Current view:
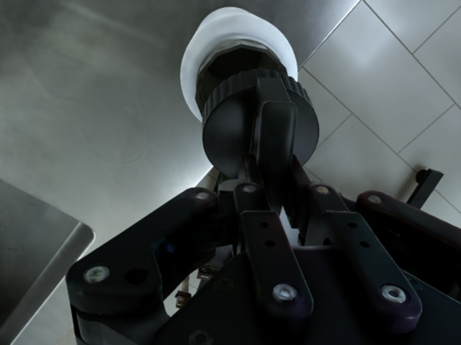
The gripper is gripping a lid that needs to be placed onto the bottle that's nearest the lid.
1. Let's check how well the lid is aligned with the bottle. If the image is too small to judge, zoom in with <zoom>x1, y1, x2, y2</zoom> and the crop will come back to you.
<zoom>130, 0, 410, 280</zoom>
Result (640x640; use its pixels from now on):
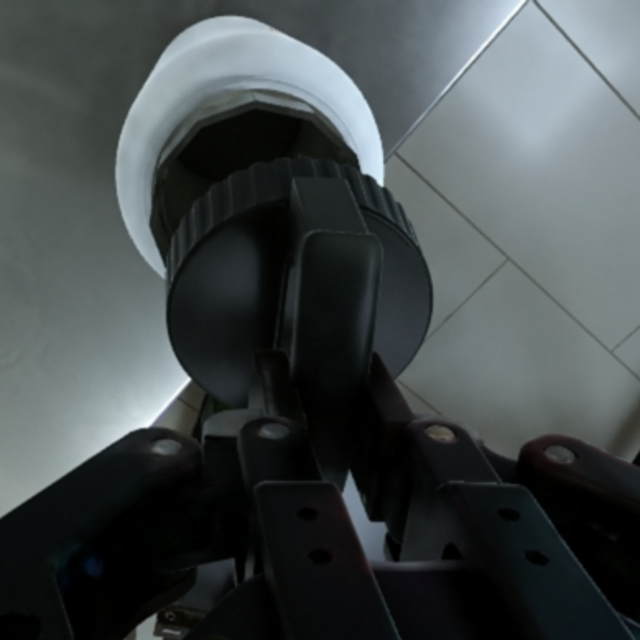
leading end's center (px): (291, 276)
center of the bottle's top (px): (259, 218)
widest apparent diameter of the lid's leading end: 254 px
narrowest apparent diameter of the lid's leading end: 216 px
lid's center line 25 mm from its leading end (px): (301, 329)
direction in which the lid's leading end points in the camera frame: [-0.04, -0.64, 0.76]
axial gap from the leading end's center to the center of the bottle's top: 13.3 mm
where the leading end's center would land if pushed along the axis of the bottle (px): (286, 261)
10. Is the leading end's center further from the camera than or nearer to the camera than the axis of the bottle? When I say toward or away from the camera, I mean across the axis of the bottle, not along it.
further
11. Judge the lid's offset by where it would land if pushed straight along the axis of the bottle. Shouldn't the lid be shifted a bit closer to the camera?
Yes
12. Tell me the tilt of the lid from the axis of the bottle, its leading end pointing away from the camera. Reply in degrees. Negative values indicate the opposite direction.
-11
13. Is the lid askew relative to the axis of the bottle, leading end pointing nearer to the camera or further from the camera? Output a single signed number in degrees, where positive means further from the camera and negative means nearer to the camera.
-11
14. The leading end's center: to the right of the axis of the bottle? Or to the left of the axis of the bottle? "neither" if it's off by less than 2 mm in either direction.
right
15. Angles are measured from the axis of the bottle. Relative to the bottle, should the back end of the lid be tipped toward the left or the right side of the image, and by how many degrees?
Toward the right side, 3 degrees
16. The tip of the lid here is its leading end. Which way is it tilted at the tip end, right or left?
right
